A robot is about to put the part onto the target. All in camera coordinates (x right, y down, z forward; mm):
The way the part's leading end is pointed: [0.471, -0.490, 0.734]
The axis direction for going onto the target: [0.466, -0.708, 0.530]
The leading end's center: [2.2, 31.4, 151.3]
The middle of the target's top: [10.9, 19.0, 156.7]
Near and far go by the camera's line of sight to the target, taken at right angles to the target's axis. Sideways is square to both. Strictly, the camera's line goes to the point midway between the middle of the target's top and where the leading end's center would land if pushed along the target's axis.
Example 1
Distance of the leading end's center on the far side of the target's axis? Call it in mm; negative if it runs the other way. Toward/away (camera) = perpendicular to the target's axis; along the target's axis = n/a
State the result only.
3.5
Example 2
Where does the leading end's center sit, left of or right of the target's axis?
left
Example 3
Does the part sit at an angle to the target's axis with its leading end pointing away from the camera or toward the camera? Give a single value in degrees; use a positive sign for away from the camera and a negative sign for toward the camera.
16
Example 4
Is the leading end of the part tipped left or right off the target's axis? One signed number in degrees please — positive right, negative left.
5
